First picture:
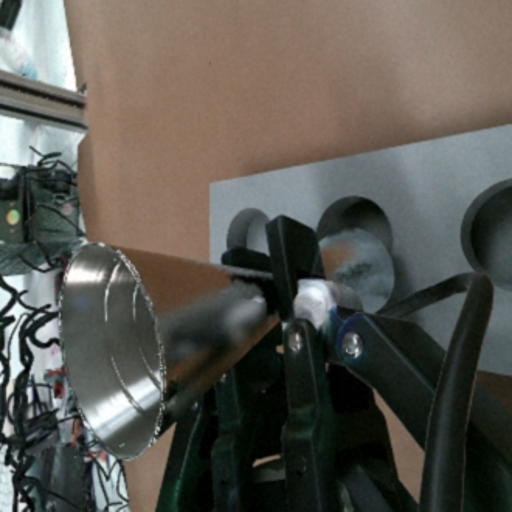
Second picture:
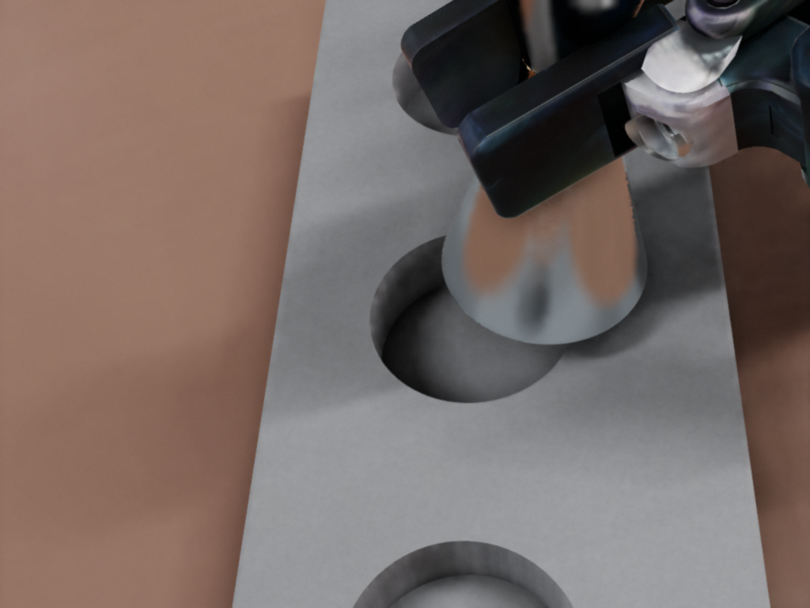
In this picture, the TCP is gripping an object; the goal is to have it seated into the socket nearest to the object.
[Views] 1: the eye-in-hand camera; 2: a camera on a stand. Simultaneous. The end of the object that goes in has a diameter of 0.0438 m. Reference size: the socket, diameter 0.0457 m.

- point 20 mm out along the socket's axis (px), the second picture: (464, 258)
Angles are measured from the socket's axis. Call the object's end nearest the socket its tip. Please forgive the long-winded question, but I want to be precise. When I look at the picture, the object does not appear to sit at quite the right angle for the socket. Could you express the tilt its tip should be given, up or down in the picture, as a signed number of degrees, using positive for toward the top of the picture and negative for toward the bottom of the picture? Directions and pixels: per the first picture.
-5°
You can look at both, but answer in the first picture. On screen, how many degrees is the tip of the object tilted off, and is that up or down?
5°, up
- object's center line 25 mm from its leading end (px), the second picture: (552, 181)
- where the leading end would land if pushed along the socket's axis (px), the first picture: (361, 270)
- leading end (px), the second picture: (543, 260)
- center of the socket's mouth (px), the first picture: (351, 239)
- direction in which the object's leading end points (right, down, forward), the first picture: [0.60, -0.05, 0.80]
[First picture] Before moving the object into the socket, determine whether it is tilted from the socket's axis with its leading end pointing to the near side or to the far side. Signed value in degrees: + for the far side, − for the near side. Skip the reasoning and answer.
1
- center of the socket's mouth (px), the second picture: (471, 312)
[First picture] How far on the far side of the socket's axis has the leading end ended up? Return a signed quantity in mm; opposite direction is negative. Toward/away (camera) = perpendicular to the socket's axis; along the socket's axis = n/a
-5
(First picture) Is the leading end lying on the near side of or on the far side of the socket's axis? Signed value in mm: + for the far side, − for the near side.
-5
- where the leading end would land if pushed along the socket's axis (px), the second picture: (543, 289)
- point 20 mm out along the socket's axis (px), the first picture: (330, 239)
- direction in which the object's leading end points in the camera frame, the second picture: [0.04, 0.58, 0.81]
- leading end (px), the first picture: (351, 272)
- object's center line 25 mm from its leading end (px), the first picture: (323, 280)
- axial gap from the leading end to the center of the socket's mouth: 11 mm
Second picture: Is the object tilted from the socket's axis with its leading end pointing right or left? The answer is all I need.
left
